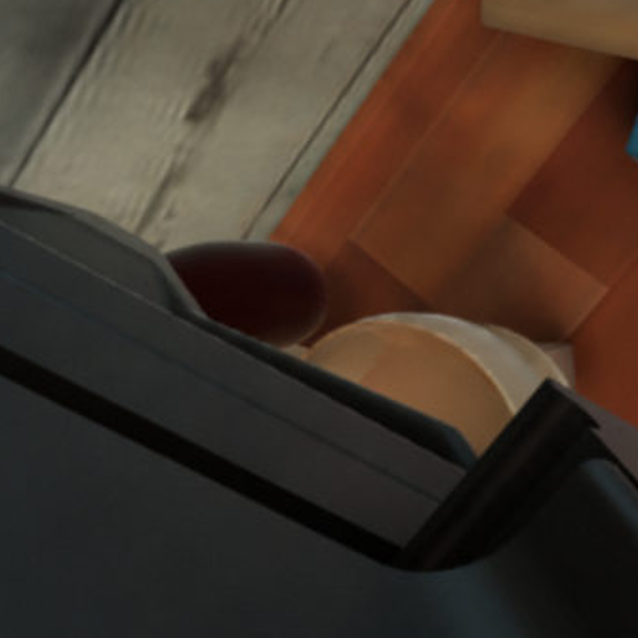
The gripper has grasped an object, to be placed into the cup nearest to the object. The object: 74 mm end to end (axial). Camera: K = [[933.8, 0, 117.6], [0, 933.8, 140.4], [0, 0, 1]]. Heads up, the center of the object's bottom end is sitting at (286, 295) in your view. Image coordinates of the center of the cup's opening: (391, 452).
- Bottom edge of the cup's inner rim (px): (427, 587)
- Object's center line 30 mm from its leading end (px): (196, 297)
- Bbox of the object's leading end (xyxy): [244, 246, 331, 344]
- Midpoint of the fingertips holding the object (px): (74, 296)
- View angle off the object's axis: 27°
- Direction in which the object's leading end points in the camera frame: [0.61, 0.12, 0.79]
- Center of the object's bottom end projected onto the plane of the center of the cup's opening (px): (319, 293)
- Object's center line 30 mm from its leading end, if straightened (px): (198, 298)
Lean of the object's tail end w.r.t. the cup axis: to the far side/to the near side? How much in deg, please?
Far side, 1°
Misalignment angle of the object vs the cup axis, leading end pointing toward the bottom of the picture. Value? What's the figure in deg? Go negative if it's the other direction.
0
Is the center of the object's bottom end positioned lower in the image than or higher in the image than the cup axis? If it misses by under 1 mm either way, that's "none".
Higher
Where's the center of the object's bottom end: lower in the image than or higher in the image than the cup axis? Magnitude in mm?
Higher, 30 mm
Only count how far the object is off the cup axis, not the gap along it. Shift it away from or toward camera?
Toward
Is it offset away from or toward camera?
Away
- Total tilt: 1°
